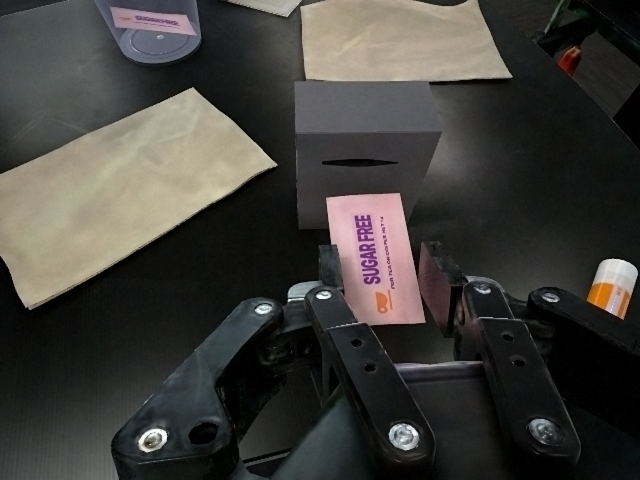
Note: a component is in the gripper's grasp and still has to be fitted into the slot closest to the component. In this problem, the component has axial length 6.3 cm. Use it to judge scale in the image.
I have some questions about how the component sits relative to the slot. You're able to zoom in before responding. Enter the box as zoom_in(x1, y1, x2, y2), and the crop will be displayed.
zoom_in(280, 90, 560, 370)
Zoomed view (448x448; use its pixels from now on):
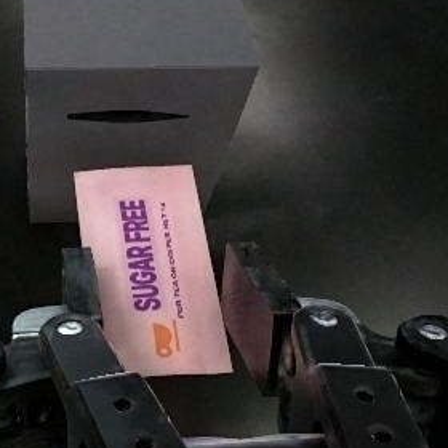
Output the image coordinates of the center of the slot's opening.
(128, 116)
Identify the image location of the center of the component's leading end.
(133, 167)
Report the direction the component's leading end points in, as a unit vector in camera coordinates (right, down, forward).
[-0.08, -0.89, 0.44]
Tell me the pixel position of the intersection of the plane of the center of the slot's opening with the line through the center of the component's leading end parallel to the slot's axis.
(126, 116)
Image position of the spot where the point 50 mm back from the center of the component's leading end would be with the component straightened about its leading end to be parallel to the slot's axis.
(153, 324)
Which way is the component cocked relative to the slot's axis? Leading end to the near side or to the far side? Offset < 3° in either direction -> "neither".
Near side
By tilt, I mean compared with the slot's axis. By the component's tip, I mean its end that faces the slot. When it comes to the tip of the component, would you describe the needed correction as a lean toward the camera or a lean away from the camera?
Away
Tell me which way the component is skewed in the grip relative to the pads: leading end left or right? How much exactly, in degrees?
Left, 2°
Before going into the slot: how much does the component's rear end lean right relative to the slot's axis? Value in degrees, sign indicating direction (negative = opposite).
1
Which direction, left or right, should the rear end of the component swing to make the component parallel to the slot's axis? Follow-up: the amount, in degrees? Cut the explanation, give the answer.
Left, 1°
